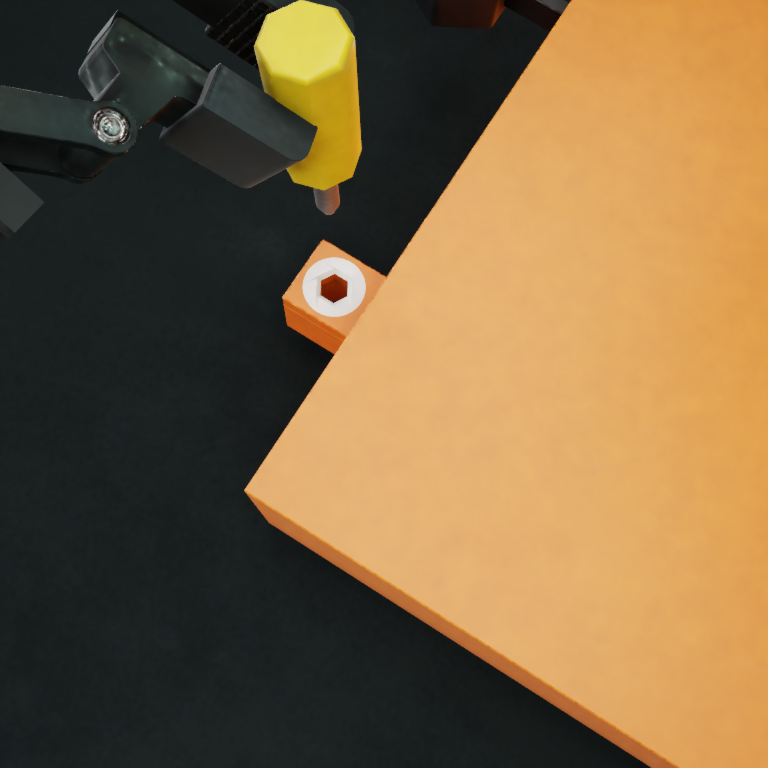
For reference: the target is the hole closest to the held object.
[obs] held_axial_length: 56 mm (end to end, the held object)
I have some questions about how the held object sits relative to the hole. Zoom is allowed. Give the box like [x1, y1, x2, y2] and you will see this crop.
[170, 100, 430, 360]
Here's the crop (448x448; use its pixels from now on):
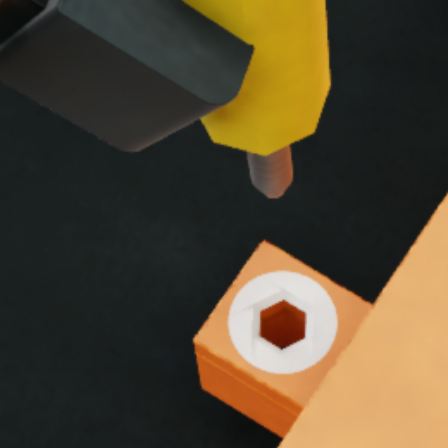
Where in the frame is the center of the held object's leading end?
[274, 190]
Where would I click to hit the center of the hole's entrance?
[282, 321]
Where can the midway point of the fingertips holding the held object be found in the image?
[223, 7]
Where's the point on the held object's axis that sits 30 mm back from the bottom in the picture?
[254, 56]
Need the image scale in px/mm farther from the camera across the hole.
6.8
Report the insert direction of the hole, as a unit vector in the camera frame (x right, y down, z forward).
[-0.05, 0.25, 0.97]
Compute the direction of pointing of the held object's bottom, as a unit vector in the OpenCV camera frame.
[0.01, 0.27, 0.96]
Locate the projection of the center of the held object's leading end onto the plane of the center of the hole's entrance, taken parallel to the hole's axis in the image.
[275, 277]
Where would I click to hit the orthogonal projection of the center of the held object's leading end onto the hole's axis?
[282, 240]
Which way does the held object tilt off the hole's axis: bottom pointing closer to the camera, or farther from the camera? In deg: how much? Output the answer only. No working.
Closer, 1 degree
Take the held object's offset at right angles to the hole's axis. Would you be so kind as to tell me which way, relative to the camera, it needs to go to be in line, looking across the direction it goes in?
Toward the camera
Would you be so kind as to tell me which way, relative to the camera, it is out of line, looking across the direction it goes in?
Away from the camera
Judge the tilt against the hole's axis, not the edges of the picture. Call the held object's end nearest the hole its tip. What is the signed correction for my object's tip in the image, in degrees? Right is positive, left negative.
-3°
